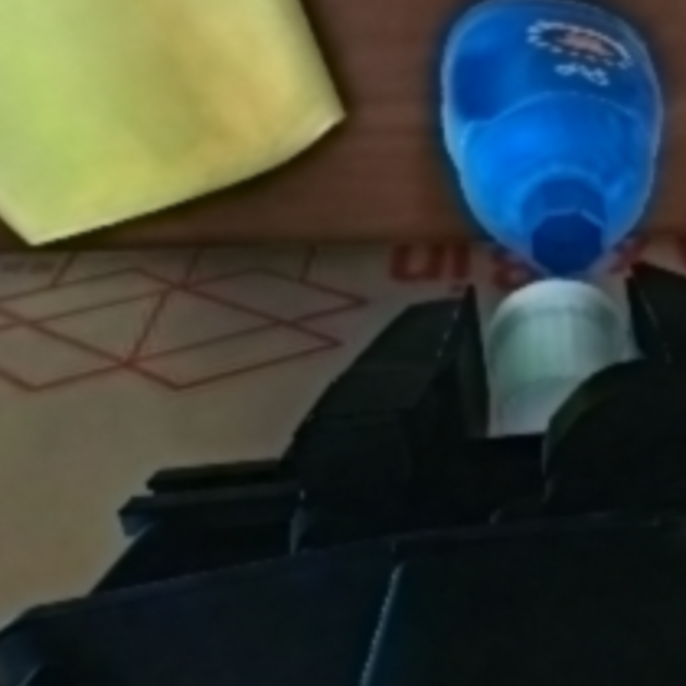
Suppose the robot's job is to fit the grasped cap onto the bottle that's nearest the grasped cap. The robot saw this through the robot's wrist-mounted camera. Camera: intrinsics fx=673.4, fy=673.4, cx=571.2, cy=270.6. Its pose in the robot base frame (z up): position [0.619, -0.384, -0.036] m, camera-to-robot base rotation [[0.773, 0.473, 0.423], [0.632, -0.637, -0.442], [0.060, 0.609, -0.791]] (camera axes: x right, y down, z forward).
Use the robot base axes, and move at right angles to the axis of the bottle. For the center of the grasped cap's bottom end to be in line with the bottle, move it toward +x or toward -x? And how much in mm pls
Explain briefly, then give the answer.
Move to the right ≈ 3.5 mm, along [0.74, 0.67, 0.00]
Move further from the camera ≈ 1.9 mm, along [0.67, -0.74, 0.00]
x: 3.5 × 0.74 + 1.9 × 0.67 = 3.9 mm
Answer: 3.9 mm +x
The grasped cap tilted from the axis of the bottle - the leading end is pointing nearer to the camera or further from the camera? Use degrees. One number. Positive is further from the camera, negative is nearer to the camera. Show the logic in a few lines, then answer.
Leading end at [557, 334]
10 mm back along its center line: [559, 368]
If it were straight, that would be at [559, 372]
The difference has a component of 3.7 px nearer to the camera
At about 3.96 px/mm, that's 3.7 / 3.96 = 0.9 mm
Its tail end leans asin(0.9 / 10) = 5° that way, so its leading end points further from the camera
Answer: 5
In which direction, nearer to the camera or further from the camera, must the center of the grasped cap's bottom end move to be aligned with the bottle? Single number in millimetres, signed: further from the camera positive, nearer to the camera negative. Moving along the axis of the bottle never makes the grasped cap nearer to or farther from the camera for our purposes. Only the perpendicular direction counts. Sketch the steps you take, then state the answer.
Leading end at [557, 334], bottle at [566, 244]
Gap along the axis ≈ 31.7 mm
Pushed straight on, it lands at [551, 238]
Its miss has a component of 6.8 px nearer to the camera
Scale that way ≈ 3.6 px/mm
Offset = 6.8 / 3.6 = 1.9 mm
Answer: 1.9
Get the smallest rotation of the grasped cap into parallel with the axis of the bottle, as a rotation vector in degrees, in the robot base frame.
[4, 3, 0]
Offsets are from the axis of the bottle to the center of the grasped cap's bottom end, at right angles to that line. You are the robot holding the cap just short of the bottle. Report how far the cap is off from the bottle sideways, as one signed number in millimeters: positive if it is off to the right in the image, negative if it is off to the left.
-3.5 mm
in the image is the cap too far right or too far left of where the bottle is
too far left
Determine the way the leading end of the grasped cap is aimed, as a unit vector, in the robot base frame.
[0.06, -0.07, -1.00]
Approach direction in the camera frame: [-0.06, -0.61, 0.79]
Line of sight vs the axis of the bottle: 35°
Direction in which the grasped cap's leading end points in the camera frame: [-0.06, -0.53, 0.84]
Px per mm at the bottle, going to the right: 4.4
